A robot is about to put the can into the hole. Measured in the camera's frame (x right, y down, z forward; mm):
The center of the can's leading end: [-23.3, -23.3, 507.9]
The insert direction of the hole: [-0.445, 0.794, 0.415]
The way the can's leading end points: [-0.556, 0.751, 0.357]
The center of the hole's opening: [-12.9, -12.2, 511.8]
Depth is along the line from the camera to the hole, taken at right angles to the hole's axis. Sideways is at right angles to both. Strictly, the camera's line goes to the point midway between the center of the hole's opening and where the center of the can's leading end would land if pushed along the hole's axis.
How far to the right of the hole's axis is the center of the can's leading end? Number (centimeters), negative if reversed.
-1.5
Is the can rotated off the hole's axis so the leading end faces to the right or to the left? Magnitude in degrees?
left, 7 deg
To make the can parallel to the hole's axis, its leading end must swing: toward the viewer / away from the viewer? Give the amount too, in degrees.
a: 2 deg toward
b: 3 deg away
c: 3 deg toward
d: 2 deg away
b
